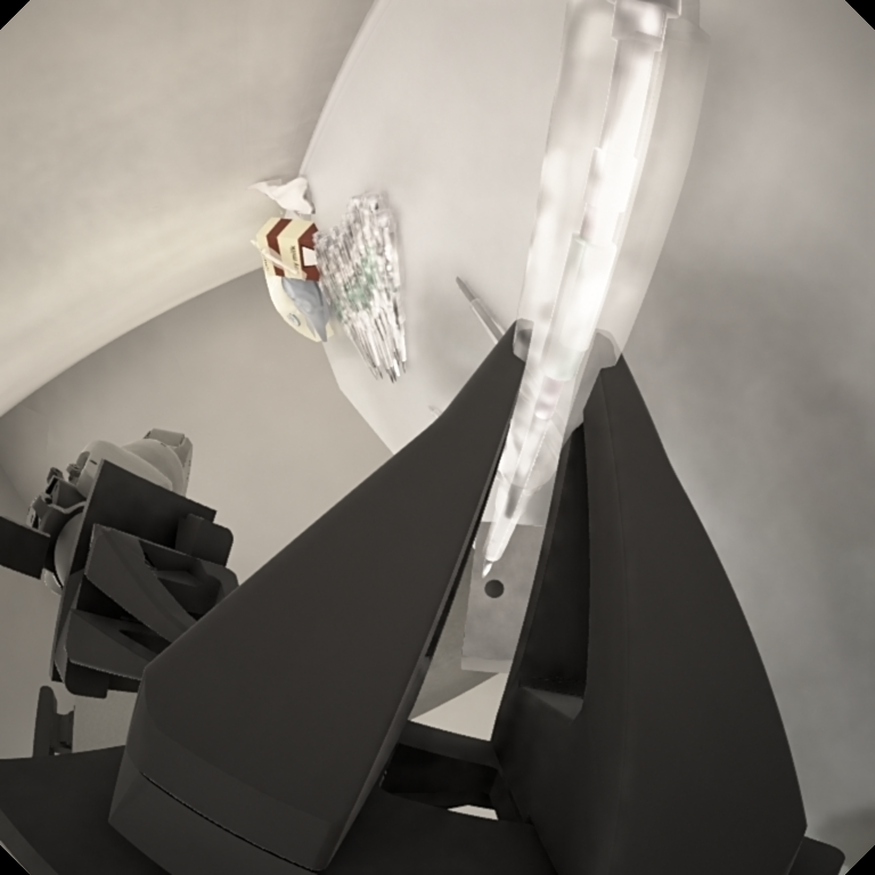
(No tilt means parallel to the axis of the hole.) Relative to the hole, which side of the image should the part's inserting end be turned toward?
Right
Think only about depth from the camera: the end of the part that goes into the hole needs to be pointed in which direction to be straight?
Away from the camera
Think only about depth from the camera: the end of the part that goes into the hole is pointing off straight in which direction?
Toward the camera
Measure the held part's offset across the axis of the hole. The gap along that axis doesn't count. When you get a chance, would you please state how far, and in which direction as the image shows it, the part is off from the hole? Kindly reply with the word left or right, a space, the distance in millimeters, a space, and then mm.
left 4.6 mm
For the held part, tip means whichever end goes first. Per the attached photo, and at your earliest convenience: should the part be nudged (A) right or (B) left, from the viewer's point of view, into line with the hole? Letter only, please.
A
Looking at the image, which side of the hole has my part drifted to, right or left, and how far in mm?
Left, 4.6 mm
